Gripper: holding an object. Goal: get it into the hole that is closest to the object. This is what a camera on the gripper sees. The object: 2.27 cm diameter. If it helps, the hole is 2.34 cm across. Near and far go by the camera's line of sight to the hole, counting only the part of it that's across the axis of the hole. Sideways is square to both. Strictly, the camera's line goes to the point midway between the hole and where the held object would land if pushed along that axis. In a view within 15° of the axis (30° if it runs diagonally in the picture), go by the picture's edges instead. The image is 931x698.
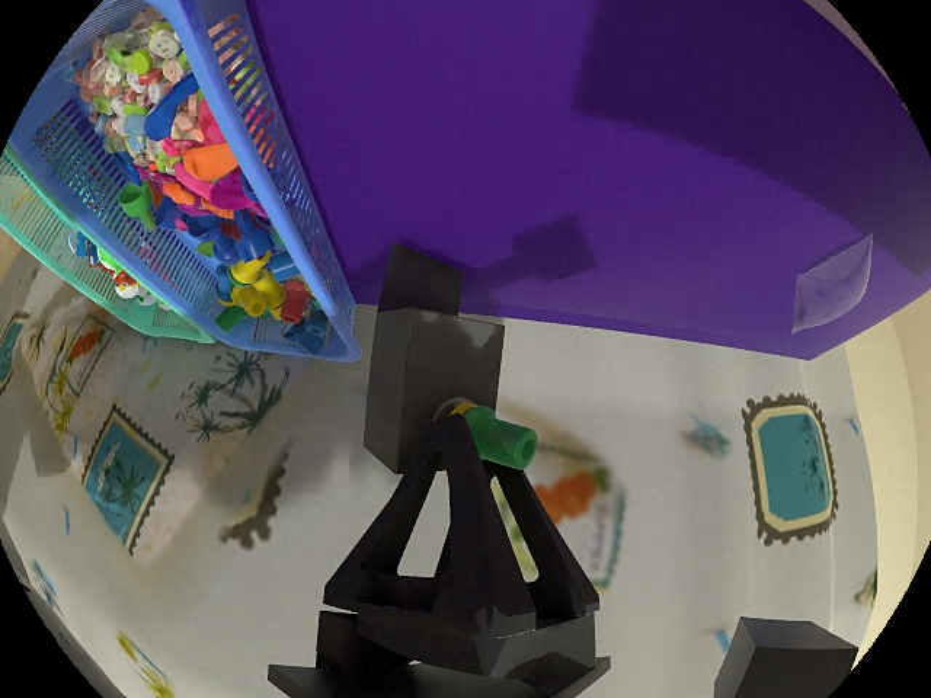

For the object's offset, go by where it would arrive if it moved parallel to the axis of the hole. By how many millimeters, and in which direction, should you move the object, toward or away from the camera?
6 mm away from the camera
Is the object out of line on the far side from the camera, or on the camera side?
On the camera side, 6 mm.
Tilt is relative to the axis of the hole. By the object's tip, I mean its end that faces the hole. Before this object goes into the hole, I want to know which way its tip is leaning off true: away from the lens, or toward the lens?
Toward the lens
